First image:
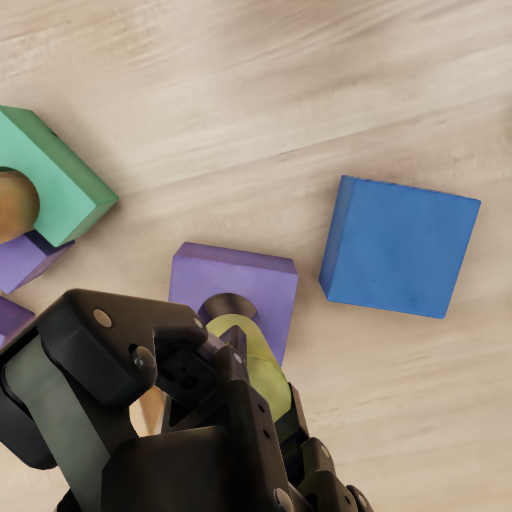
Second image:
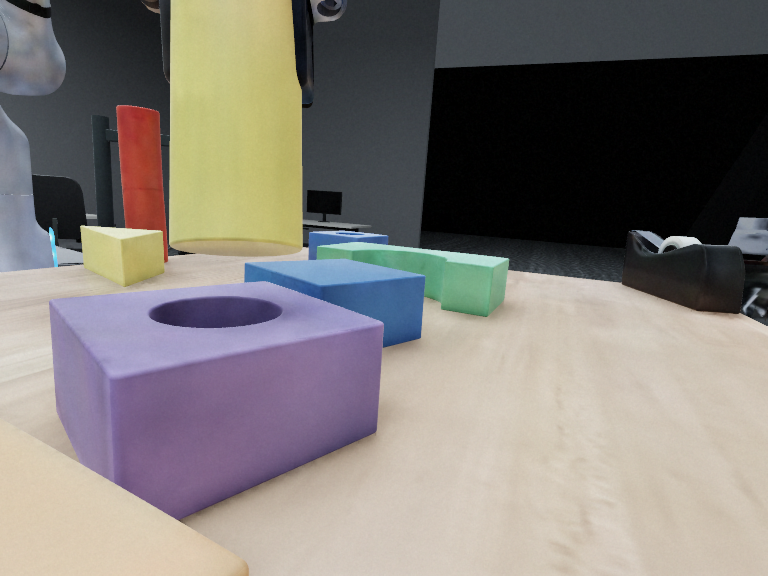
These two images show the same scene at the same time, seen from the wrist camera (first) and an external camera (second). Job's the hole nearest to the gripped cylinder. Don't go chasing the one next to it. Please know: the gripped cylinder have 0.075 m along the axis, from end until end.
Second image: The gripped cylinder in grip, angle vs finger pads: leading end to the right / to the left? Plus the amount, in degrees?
0°
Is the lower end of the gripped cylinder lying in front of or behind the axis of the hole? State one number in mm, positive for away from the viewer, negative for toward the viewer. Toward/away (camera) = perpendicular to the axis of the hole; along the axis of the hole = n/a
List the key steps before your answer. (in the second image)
The second image: leading end at [239, 249], hole at [219, 310]
The first image: leading end at [231, 346], hole at [228, 322]
Let g be the gap along the axis, d the offset away from the second image's camera, and s the offset to the right in the second image
s ≈ 5.9 mm
In the second image it looks 18.4 mm out along the axis: 0.97 g + 0.24 d - 0.01 s = 18.4
In the first image it looks 13.1 mm out along the axis: 0.42 g - 0.83 d + 0.37 s = 13.1
Solving: g = 19.8 mm, d = -3.1 mm
=> -3.1
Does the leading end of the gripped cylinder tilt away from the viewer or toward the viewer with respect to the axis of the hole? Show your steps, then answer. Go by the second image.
If it were straight, the gripped cylinder would be seen about 84° from end-on
It's seen about 97° from end-on
Its tail end leans 97 - 84 = 13° away from the viewer, so its leading end points toward the viewer
=> toward
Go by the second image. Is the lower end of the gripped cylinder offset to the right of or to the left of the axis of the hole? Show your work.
Leading end at [239, 249], hole at [219, 310]
Gap along the axis ≈ 19.8 mm
Pushed straight in, it lands at [238, 312]
Its miss has a component of 19.7 px to the right
Scale that way ≈ 3.36 px/mm
Offset = 19.7 / 3.36 = 5.9 mm
=> right
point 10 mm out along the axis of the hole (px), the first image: [226, 329]
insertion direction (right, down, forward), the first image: [0.01, -0.26, 0.96]
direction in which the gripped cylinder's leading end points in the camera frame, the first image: [-0.13, -0.07, 0.99]
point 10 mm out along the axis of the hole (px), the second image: [218, 279]
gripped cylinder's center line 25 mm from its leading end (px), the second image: [239, 169]
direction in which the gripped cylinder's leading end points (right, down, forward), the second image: [0.01, 1.00, -0.04]
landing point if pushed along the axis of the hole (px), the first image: [233, 331]
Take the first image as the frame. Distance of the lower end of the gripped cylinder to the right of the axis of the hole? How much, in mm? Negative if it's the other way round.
4.0
